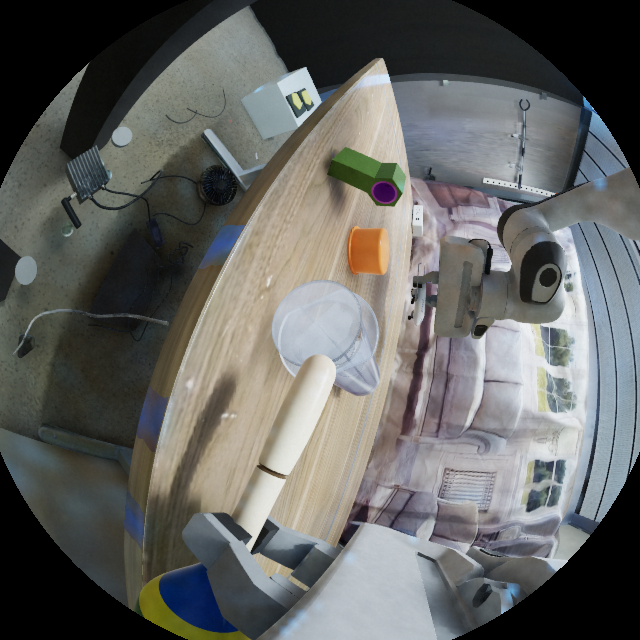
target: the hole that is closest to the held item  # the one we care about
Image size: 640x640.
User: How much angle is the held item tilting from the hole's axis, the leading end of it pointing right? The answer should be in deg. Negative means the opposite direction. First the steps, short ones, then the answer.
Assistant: Leading end at (325, 357)
50 mm back along its center line: (277, 458)
If it were straight, that would be at (283, 461)
The difference has a component of 6.6 px left
At about 2.46 px/mm, that's 6.6 / 2.46 = 2.7 mm
Its tail end leans asin(2.7 / 50) = 3° that way, so its leading end points right
So: 3

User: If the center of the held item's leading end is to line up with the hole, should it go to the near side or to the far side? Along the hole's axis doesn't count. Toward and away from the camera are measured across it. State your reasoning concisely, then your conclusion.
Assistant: Leading end at (325, 357), hole at (384, 192)
Gap along the axis ≈ 165.2 mm
Pushed straight in, it lands at (385, 189)
Its miss has a component of 3.1 px to the near side
Scale that way ≈ 0.93 px/mm
Offset = 3.1 / 0.93 = 3.3 mm
So: Far side

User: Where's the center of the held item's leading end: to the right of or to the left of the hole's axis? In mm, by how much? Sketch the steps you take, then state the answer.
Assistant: Leading end at (325, 357), hole at (384, 192)
Gap along the axis ≈ 165.2 mm
Pushed straight in, it lands at (385, 189)
Its miss has a component of 0.0 px right
Scale that way ≈ 1.11 px/mm
Offset = 0.0 / 1.11 = 0.0 mm
So: 0.0 mm

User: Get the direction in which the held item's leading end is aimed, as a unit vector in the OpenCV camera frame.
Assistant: [0.39, -0.79, 0.48]

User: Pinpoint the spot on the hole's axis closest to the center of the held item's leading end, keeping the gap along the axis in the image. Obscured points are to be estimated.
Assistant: (324, 359)
